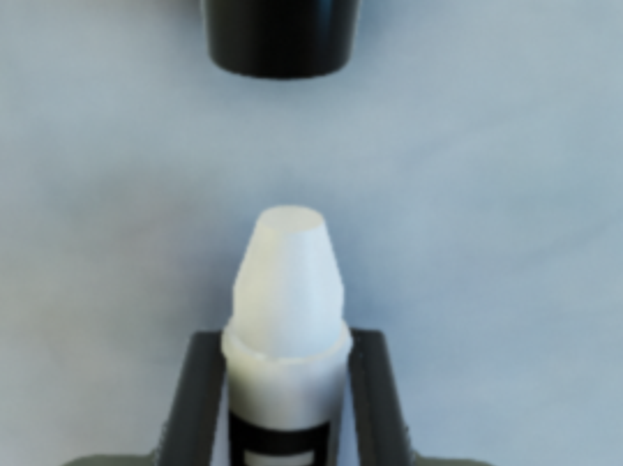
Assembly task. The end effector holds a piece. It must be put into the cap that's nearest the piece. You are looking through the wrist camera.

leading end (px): (291, 218)
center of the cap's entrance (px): (279, 53)
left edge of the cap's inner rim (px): (214, 52)
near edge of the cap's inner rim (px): (277, 77)
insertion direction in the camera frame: [0.03, -0.77, -0.64]
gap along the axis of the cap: 20.5 mm
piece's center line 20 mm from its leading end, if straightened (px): (286, 335)
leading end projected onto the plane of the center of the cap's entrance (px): (297, 63)

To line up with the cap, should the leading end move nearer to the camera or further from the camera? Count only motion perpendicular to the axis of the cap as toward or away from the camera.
further

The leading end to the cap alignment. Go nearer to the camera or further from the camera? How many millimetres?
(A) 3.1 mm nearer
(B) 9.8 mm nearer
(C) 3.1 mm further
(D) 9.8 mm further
C

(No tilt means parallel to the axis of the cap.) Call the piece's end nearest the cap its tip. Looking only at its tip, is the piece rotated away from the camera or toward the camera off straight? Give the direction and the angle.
Away from the camera, 10°

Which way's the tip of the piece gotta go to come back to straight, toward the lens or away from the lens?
Toward

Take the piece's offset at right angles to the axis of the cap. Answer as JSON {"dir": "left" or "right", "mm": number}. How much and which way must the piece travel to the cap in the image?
{"dir": "left", "mm": 2.0}
